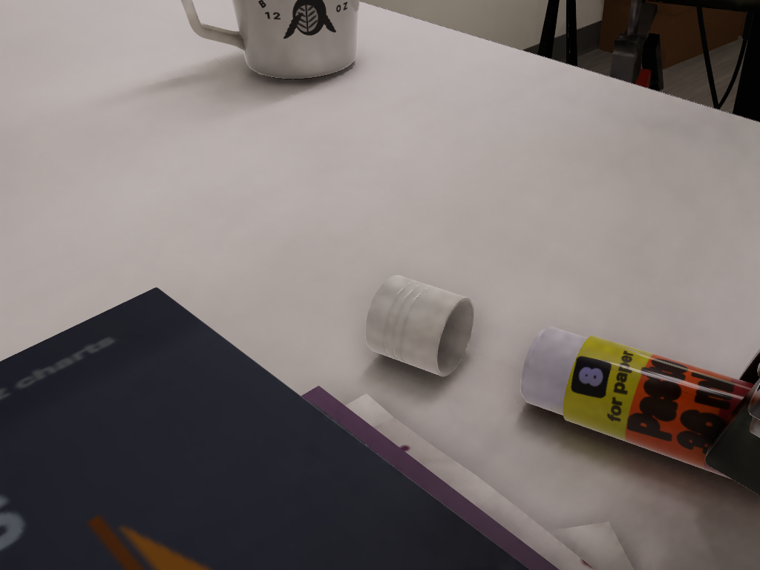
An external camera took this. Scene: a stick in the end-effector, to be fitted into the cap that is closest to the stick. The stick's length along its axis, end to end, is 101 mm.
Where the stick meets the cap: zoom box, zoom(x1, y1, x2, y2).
zoom(290, 100, 760, 570)
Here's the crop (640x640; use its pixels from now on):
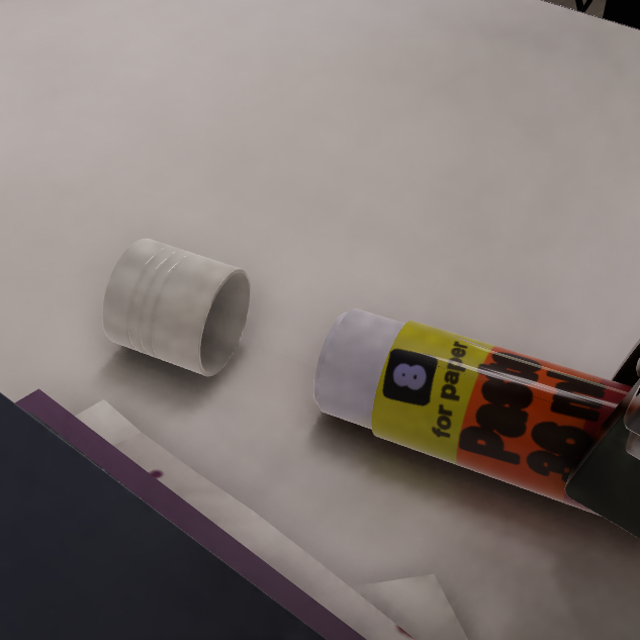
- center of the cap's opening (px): (225, 323)
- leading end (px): (332, 357)
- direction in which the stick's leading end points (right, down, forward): [-0.85, -0.26, 0.45]
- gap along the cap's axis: 28.3 mm
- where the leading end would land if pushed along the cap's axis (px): (230, 322)
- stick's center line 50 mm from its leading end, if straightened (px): (536, 428)
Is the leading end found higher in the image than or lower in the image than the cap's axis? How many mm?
higher, 0.5 mm
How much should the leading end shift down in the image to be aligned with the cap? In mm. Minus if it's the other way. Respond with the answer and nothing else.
0.5
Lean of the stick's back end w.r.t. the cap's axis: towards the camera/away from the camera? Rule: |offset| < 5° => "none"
none
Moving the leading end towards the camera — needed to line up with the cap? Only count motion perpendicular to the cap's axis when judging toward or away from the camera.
yes
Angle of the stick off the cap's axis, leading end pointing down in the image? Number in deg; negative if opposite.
1
